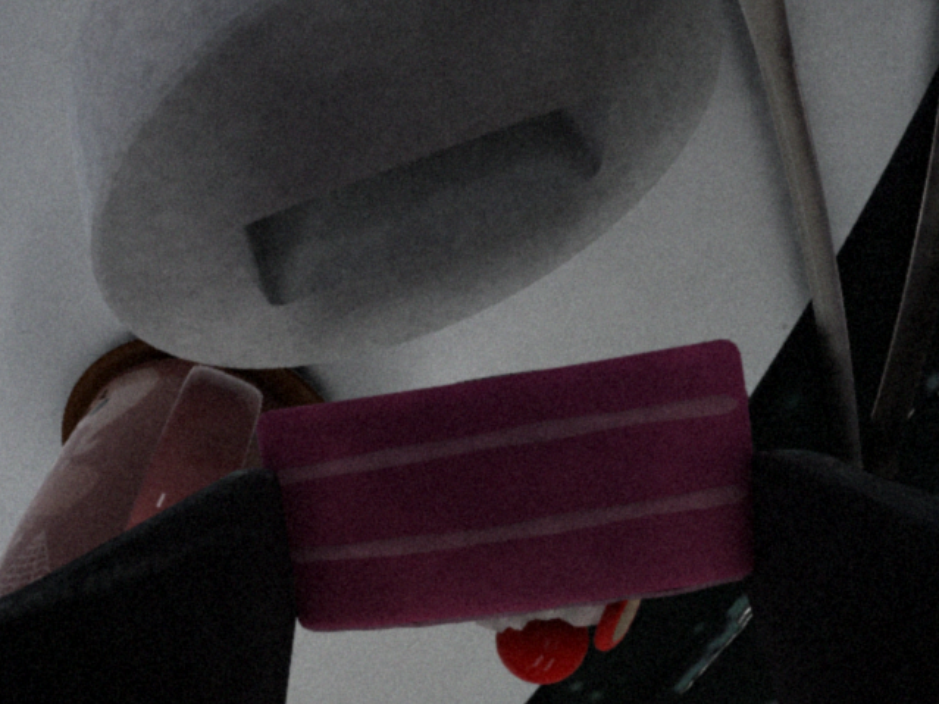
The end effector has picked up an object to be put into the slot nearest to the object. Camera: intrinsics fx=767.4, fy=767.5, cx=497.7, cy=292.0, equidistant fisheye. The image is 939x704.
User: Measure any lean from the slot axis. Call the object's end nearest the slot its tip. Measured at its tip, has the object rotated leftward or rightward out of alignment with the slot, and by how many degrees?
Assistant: Rightward, 18°
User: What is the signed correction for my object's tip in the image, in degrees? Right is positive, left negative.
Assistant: -18°
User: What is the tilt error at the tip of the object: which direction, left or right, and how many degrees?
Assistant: Right, 18°
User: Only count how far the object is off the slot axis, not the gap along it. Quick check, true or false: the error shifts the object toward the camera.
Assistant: True
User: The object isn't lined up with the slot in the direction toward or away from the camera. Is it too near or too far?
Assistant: Too near
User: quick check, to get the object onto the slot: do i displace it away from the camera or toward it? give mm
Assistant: away from the camera, 8.7 mm
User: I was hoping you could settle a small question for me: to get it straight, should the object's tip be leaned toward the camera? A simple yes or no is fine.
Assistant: No
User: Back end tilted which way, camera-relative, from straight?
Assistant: Away from the camera.
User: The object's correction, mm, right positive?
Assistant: 2.3 mm
